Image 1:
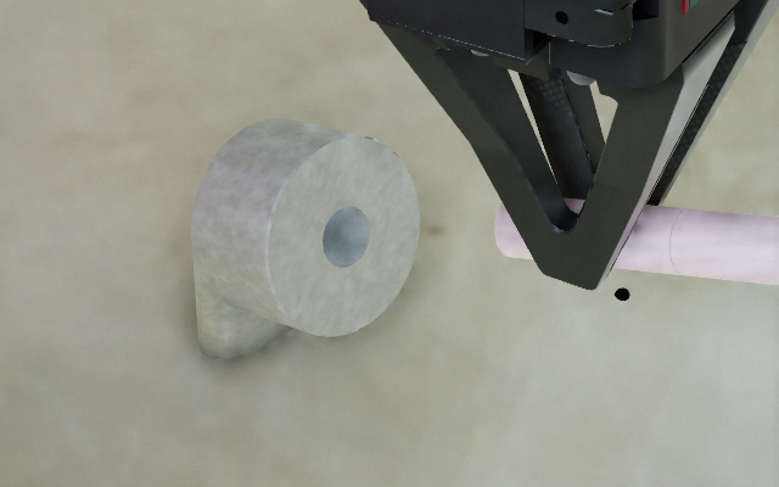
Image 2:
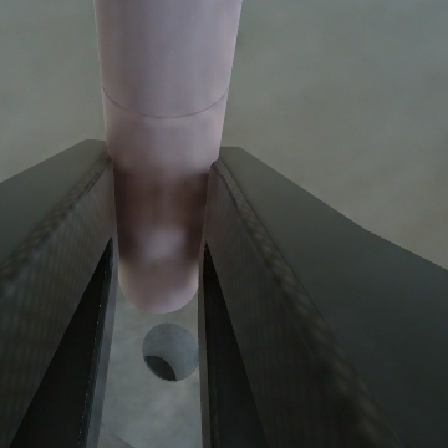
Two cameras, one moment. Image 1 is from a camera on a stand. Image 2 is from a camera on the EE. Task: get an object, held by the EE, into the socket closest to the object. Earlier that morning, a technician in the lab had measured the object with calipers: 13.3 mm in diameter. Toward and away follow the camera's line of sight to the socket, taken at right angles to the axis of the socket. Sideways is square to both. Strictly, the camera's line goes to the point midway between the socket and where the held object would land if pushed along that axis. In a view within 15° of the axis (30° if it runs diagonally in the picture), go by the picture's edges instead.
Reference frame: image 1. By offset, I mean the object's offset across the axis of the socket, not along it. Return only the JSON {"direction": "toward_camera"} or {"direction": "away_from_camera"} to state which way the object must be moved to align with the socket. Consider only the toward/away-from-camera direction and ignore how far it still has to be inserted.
{"direction": "toward_camera"}
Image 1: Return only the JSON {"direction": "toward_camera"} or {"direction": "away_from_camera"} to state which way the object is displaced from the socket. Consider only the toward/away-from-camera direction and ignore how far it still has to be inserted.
{"direction": "away_from_camera"}
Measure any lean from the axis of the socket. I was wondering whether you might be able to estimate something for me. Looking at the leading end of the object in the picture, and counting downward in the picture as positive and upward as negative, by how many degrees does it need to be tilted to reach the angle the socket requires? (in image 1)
-7°
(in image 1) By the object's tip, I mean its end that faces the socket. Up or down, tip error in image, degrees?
Down 7°
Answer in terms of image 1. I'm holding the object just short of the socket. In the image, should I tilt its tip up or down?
Up
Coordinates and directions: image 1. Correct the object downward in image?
Yes
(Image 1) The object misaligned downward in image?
No
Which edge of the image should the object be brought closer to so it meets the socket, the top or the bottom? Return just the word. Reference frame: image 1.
bottom
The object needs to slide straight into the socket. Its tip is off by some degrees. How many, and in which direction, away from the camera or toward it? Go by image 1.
9 degrees, toward the camera.
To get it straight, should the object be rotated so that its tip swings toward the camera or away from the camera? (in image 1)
Away from the camera
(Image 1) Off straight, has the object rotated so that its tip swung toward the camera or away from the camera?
Toward the camera
